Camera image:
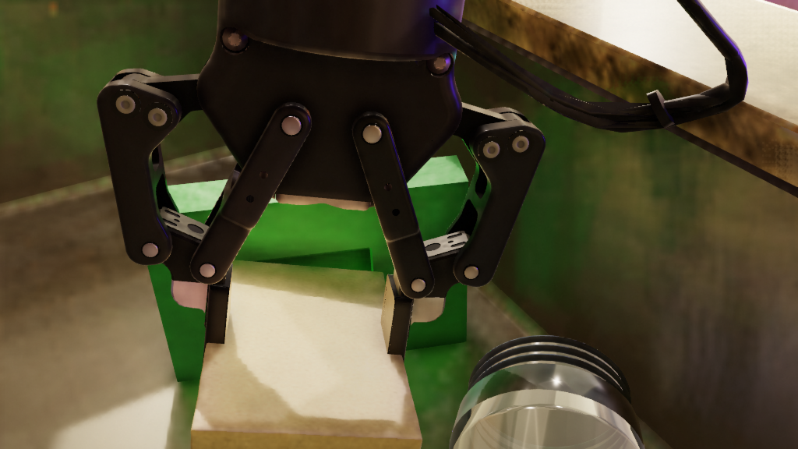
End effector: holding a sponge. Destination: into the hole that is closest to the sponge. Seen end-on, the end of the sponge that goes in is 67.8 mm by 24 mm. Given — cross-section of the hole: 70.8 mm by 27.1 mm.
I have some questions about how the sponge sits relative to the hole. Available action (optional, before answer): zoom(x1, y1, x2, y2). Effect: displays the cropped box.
zoom(140, 159, 430, 449)
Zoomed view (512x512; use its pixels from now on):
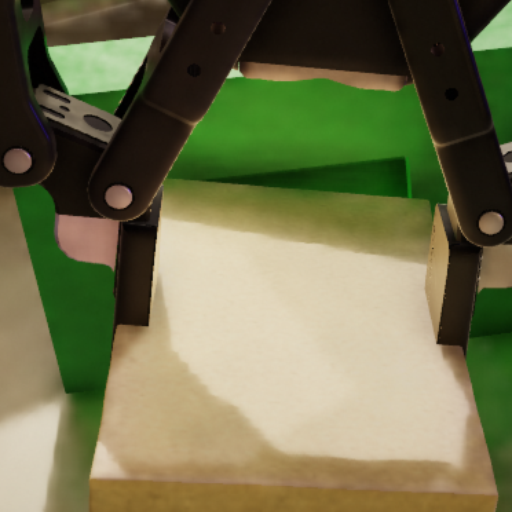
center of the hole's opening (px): (271, 216)
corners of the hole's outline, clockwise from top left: (119, 189), (409, 155), (414, 241), (137, 276)

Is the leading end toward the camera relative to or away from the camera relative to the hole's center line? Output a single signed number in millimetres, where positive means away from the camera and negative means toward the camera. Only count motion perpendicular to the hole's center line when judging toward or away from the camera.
-3.2

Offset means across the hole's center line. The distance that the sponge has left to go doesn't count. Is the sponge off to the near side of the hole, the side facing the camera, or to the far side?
near

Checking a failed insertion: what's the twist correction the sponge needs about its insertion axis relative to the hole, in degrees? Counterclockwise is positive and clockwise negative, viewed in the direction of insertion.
12°

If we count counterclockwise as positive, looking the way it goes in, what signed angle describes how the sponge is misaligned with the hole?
-12°
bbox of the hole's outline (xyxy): [119, 155, 414, 276]

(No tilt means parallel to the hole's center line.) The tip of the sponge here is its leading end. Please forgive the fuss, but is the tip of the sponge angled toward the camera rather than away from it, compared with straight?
No

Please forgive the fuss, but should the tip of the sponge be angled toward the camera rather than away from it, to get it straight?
Yes
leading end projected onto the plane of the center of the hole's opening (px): (283, 205)

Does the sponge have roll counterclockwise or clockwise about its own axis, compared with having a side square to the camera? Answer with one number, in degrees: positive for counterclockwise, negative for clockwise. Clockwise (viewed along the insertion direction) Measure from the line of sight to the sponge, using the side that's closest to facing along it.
-6
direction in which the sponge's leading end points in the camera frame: [-0.12, -0.41, 0.91]
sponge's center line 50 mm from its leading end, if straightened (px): (297, 371)
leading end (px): (285, 230)
